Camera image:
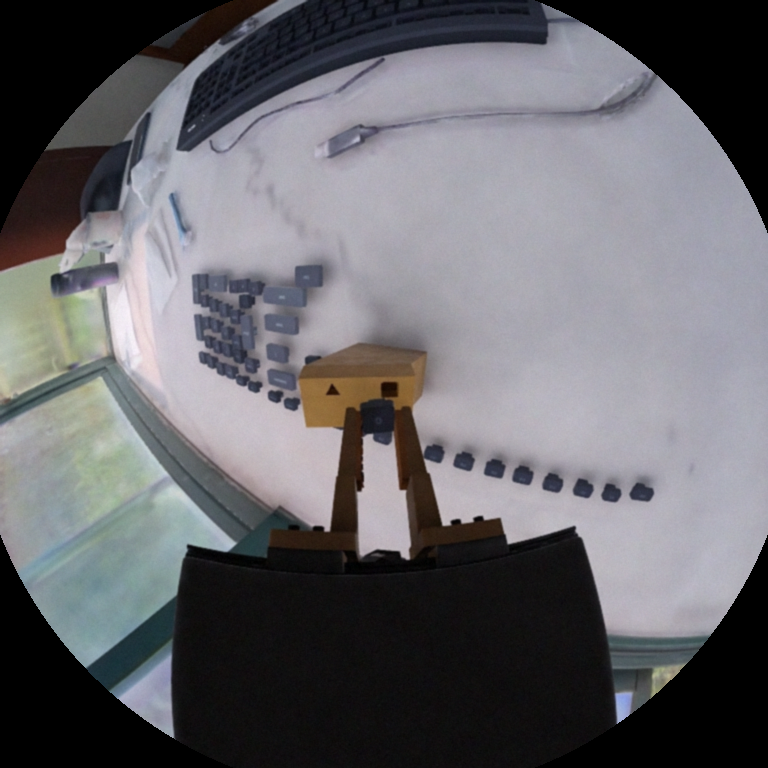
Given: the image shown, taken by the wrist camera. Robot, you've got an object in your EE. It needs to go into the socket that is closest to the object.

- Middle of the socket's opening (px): [389, 390]
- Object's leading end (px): [377, 406]
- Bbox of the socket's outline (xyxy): [381, 382, 399, 397]
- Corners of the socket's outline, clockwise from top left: [381, 382], [399, 382], [398, 397], [381, 397]
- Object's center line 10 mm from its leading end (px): [378, 418]
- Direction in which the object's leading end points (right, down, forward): [-0.07, -0.49, 0.87]
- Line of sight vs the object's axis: 33.7°
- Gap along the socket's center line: 17 mm
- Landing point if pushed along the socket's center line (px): [375, 388]
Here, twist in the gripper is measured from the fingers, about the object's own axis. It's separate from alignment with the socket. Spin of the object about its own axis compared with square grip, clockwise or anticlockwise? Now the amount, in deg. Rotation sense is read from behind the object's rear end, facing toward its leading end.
6.7° anticlockwise
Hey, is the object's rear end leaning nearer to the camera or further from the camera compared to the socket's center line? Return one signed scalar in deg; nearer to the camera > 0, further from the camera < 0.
-0.1
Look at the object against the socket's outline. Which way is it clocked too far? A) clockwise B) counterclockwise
B
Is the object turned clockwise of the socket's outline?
No.
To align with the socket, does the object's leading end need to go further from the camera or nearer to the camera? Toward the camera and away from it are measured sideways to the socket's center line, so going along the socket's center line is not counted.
Further
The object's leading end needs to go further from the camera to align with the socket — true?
Yes
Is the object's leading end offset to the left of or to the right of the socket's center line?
Left
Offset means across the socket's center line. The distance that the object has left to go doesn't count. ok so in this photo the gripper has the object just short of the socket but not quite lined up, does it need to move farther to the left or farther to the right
farther to the right
